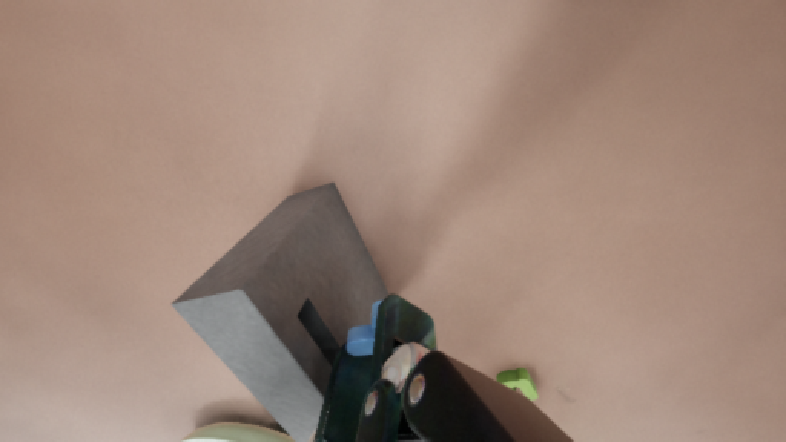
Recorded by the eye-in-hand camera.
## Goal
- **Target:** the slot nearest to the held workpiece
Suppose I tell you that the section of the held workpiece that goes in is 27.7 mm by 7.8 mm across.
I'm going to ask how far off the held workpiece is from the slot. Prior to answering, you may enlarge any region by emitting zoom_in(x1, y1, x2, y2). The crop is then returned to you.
zoom_in(260, 240, 420, 400)
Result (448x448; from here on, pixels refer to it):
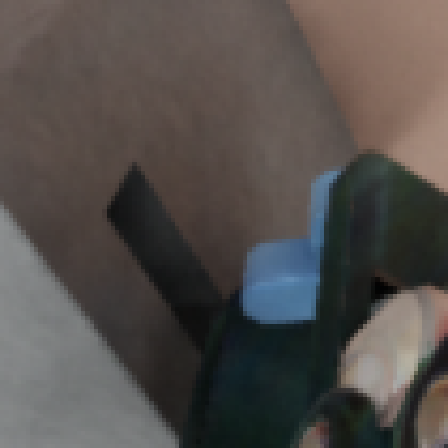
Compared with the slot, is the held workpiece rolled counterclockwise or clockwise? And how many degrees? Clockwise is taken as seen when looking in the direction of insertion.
Clockwise, 0.6°
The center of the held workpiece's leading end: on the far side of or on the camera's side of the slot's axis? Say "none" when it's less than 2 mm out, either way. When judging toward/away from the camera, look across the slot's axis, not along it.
Far side
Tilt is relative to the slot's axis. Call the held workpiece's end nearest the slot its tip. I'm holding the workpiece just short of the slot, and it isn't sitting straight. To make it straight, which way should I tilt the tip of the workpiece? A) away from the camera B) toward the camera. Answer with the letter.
A
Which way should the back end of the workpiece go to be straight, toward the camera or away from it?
Toward the camera, by 16.0°.
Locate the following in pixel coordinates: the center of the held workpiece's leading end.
(245, 285)
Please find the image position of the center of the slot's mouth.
(170, 261)
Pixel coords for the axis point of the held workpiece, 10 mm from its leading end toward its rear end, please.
(313, 275)
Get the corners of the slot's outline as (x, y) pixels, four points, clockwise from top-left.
(134, 160), (225, 301), (204, 358), (104, 213)
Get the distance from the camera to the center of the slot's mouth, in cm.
13.3 cm
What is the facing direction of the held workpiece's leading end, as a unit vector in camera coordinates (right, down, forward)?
[-0.98, 0.17, 0.06]
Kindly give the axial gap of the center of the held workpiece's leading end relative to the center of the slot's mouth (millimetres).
9 mm
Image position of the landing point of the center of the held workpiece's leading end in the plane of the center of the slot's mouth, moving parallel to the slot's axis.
(191, 292)
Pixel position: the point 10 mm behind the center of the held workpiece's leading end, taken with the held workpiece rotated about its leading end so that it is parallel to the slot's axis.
(307, 277)
